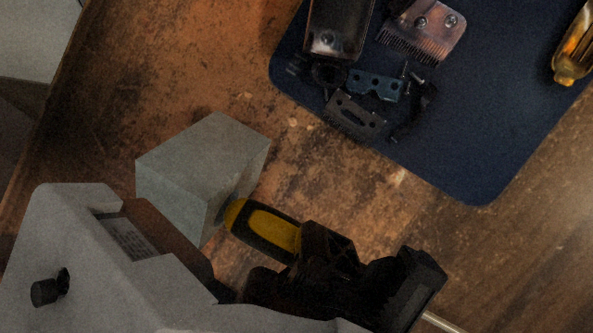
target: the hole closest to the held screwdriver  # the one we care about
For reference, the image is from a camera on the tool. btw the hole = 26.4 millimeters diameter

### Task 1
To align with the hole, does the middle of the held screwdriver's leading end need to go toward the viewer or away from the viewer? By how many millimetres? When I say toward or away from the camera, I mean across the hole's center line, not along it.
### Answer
Unclear from this view: somewhere between 1.0 mm away and 12.0 mm away. A closer look or another angle would help.
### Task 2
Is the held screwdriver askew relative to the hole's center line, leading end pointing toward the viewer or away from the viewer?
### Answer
toward
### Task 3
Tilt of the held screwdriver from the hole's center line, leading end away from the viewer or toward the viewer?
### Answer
toward
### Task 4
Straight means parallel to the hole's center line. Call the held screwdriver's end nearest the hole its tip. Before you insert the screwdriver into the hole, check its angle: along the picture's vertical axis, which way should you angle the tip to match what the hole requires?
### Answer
Up
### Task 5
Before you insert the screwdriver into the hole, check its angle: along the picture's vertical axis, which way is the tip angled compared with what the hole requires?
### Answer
Down
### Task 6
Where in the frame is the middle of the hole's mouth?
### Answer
(226, 207)
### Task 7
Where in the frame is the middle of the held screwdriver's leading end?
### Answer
(226, 208)
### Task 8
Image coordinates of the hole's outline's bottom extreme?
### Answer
(214, 226)
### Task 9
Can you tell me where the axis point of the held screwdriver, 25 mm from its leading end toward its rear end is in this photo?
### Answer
(264, 228)
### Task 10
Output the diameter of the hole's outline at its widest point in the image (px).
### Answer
44
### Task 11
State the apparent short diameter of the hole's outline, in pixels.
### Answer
10
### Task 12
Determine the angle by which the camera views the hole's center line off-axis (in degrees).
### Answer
76
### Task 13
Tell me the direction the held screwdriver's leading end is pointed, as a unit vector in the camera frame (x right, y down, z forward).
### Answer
[-0.88, -0.47, 0.03]
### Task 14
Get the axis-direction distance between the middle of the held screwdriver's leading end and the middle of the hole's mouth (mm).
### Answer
2.3
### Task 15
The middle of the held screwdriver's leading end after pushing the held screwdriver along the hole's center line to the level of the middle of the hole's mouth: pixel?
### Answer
(223, 206)
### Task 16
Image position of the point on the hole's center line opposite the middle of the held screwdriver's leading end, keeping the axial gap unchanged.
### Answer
(230, 209)
